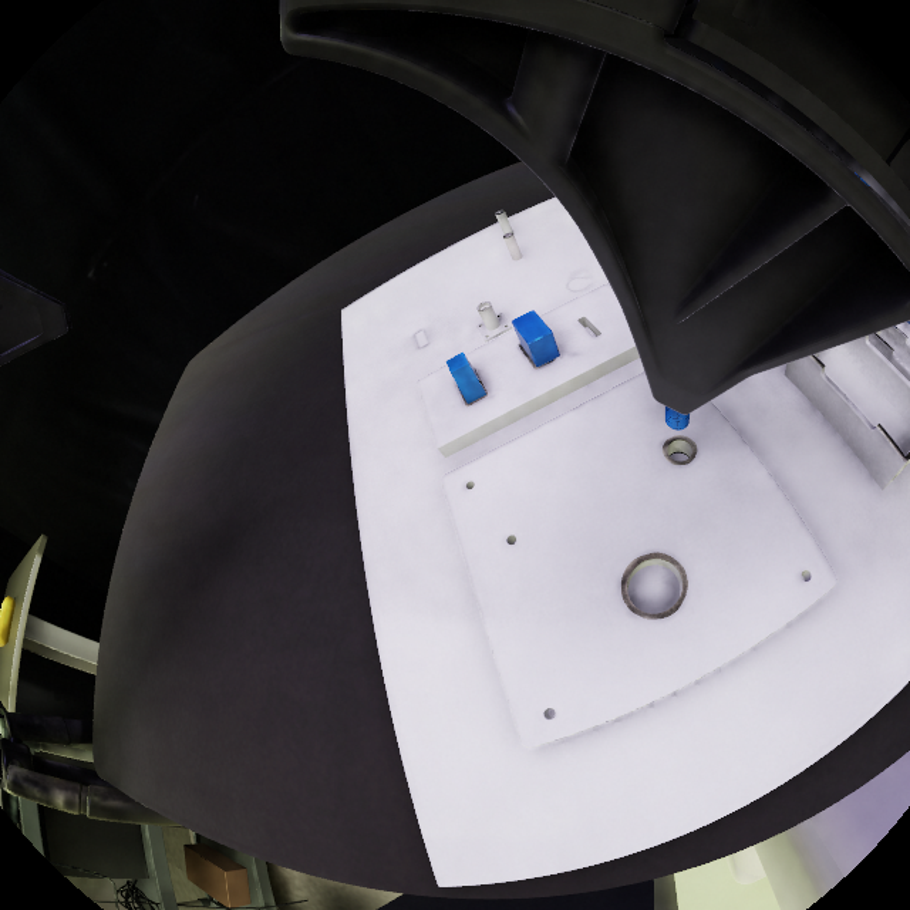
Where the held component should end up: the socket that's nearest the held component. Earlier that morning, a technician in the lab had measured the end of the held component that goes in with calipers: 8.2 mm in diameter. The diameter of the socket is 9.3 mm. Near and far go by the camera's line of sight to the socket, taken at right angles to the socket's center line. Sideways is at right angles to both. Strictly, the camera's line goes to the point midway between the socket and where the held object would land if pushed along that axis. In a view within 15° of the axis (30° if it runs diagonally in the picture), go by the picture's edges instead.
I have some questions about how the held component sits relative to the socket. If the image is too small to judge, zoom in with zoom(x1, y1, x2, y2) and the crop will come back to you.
zoom(590, 360, 740, 510)
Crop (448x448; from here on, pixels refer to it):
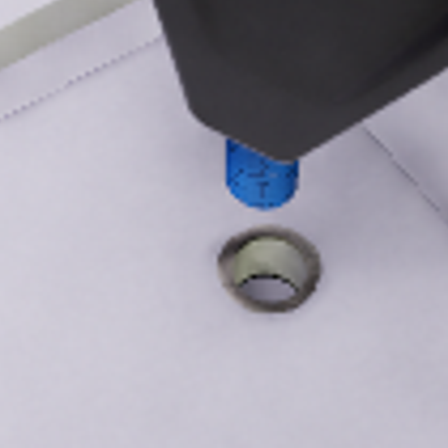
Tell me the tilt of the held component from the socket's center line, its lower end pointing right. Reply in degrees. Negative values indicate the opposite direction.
1
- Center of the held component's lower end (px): (261, 181)
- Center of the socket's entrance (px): (269, 268)
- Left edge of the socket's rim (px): (231, 265)
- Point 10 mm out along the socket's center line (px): (273, 221)
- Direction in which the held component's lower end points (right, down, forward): [0.43, 0.52, 0.74]
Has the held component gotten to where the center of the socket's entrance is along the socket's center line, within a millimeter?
No
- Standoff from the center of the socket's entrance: 16 mm
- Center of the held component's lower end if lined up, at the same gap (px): (275, 188)
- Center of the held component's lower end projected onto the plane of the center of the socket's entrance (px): (257, 261)
